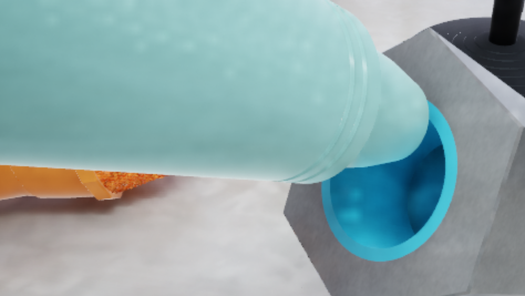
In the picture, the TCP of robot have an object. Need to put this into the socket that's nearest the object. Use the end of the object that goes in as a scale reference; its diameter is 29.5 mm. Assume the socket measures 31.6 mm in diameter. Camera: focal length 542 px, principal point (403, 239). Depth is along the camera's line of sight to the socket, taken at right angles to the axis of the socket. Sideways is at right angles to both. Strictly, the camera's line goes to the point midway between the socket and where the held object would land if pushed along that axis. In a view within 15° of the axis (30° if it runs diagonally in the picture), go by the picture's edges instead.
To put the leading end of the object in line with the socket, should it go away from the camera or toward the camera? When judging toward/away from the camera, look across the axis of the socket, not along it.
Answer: away

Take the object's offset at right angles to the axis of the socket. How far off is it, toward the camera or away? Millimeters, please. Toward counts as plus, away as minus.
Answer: +1 mm

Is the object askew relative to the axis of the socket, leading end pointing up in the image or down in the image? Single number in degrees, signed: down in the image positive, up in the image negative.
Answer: -5

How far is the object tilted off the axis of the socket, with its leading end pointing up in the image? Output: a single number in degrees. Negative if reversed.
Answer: 5

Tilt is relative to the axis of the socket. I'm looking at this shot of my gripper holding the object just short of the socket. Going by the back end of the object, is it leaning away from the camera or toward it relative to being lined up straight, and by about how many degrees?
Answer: Toward the camera, 6°

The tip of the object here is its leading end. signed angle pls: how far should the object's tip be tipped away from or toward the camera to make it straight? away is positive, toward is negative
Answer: -6°

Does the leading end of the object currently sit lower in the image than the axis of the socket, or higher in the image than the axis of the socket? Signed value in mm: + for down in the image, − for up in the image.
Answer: -12

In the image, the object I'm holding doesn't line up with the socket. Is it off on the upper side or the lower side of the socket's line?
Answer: upper
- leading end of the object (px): (396, 120)
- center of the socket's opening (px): (383, 176)
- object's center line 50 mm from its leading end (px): (187, 60)
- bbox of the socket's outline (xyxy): [330, 104, 445, 248]
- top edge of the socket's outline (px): (408, 105)
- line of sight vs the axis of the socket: 40°
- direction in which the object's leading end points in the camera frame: [0.54, -0.03, 0.84]
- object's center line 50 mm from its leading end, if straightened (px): (174, 21)
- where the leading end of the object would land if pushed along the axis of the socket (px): (404, 124)
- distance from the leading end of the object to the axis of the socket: 12 mm
